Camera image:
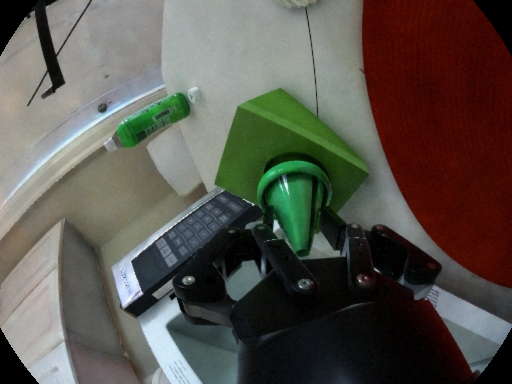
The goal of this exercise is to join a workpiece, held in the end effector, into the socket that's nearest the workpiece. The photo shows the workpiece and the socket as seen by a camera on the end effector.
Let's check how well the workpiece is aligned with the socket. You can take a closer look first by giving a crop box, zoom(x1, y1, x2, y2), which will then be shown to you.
zoom(210, 120, 380, 290)
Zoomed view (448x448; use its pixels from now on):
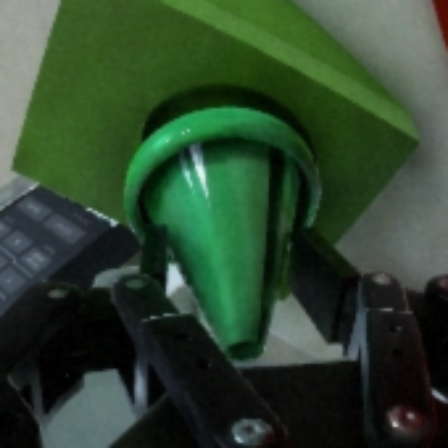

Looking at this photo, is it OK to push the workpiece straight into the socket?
No. Swing the workpiece's back end 14 degrees left and 2 degrees closer to the camera, pivoting on its leading end. Move the workpiece 0.0007 m left and 0.0015 m closer to the camera. Then guide it straight in.

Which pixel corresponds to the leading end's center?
(221, 189)

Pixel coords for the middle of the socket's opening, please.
(224, 170)

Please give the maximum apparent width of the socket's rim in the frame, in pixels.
185 px

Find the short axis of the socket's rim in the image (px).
155 px

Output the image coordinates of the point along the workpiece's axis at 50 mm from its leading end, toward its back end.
(237, 297)

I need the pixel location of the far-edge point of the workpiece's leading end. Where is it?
(204, 254)

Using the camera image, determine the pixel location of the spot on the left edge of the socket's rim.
(134, 148)

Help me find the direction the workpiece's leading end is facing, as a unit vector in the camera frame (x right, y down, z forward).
[0.04, -0.64, 0.76]

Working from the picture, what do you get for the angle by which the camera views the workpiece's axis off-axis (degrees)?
41 degrees

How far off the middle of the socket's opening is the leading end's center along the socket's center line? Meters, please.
0.0104 m

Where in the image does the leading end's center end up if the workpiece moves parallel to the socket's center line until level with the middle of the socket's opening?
(225, 173)

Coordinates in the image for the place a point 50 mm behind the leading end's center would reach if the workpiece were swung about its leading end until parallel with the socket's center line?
(197, 286)
